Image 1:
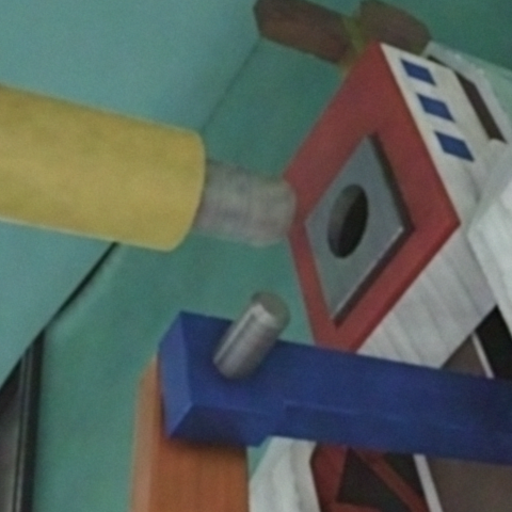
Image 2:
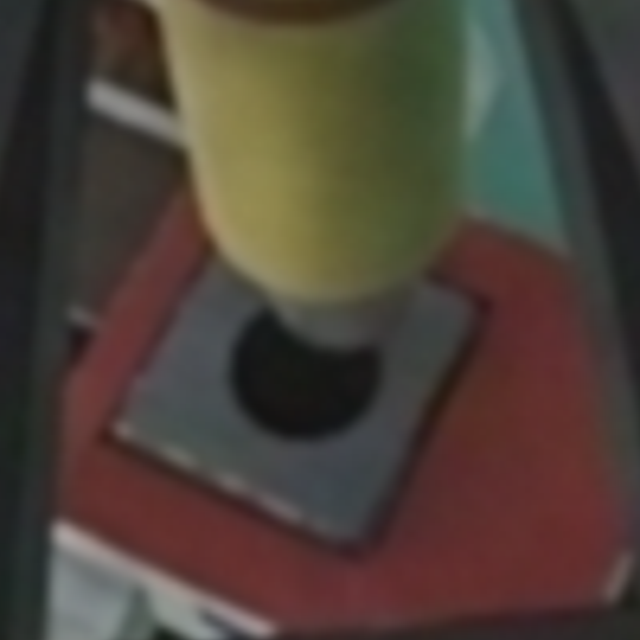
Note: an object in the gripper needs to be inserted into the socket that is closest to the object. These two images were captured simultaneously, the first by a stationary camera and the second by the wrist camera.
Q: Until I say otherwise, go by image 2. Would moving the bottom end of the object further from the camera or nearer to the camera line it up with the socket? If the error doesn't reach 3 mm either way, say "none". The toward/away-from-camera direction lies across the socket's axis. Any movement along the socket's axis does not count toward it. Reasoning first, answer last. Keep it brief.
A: Image 2: leading end at (348, 288), socket at (306, 366)
Image 1: leading end at (281, 212), socket at (347, 221)
Let g be the gap along the axis, d the offset away from image 2's camera, and s the offset to the right in image 2
s ≈ 4.7 mm
In image 2 it looks 6.2 mm out along the axis: 0.37 g + 0.93 d - 0.03 s = 6.2
In image 1 it looks 12.7 mm out along the axis: 0.86 g + 0.04 d + 0.5 s = 12.7
Solving: g = 11.9 mm, d = 2.1 mm
Answer: none
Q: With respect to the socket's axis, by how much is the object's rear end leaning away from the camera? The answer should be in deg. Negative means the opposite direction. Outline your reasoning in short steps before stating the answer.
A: Leading end at (348, 288)
30 mm back along its center line: (329, 124)
If it were straight, that would be at (332, 134)
The difference has a component of 10.4 px further from the camera
At about 11.29 px/mm, that's 10.4 / 11.29 = 0.9 mm
Its rear end leans asin(0.9 / 30) = 2° that way, so its leading end points nearer to the camera
Answer: 2
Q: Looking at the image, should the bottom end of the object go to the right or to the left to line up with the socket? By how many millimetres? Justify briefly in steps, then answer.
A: Leading end at (348, 288), socket at (306, 366)
Gap along the axis ≈ 11.8 mm
Pushed straight in, it lands at (353, 338)
Its miss has a component of 50.3 px to the right
Scale that way ≈ 10.59 px/mm
Offset = 50.3 / 10.59 = 4.7 mm
Answer: 4.7 mm left
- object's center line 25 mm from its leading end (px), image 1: (159, 186)
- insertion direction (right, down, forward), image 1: [0.85, 0.27, 0.45]
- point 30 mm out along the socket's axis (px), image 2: (285, 230)
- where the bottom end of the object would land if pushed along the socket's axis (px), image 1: (332, 226)
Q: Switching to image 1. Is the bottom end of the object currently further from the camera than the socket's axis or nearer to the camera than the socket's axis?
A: further
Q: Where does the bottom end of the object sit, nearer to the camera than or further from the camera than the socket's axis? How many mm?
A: 4.9 mm further
